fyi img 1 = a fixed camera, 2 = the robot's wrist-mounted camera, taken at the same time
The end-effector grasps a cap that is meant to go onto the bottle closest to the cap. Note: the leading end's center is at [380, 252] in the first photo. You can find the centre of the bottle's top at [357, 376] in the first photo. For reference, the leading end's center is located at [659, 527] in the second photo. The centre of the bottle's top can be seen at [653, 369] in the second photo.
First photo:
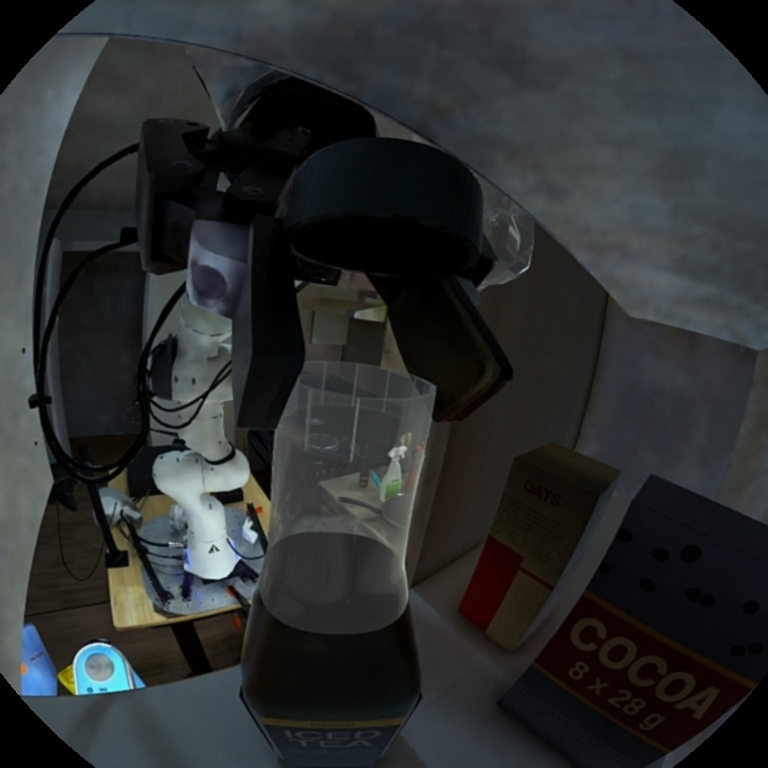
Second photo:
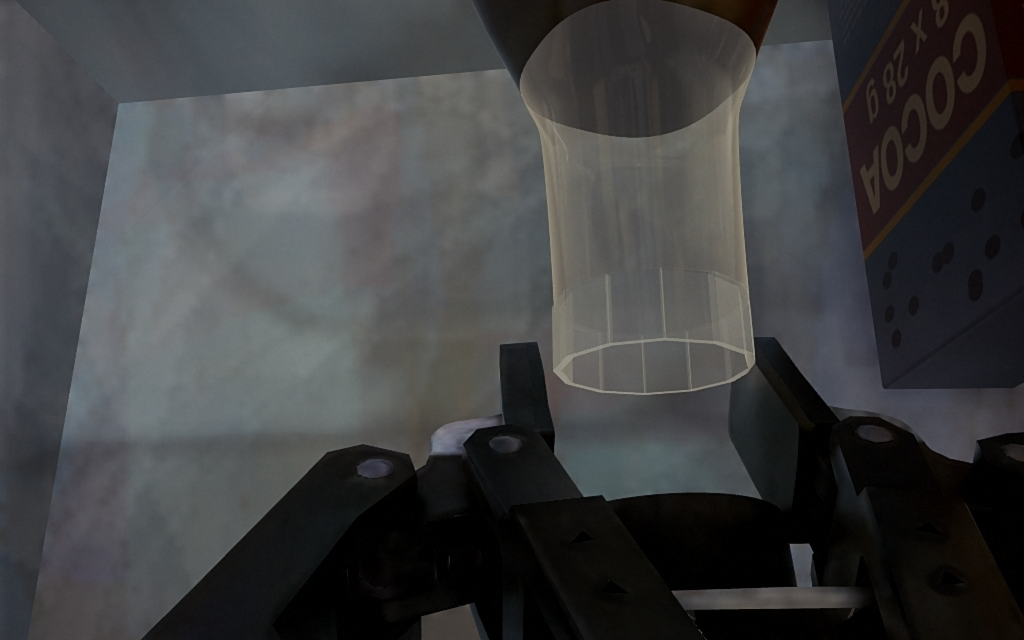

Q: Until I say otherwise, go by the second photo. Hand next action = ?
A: Swing the cap's back end 3° left and 8° away from the camera, pivoting on its leading end. Move the cap 2 mm towards the camera. Then slide it straight on.
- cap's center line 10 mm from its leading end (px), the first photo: [384, 210]
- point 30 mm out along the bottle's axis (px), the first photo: [377, 240]
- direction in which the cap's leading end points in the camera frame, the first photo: [-0.10, 0.99, 0.09]
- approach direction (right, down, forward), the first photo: [-0.14, 0.96, 0.23]
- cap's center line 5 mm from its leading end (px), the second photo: [662, 557]
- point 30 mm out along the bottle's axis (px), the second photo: [663, 544]
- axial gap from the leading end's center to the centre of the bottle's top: 27 mm
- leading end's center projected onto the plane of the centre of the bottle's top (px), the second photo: [651, 373]
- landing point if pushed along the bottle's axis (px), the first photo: [362, 378]
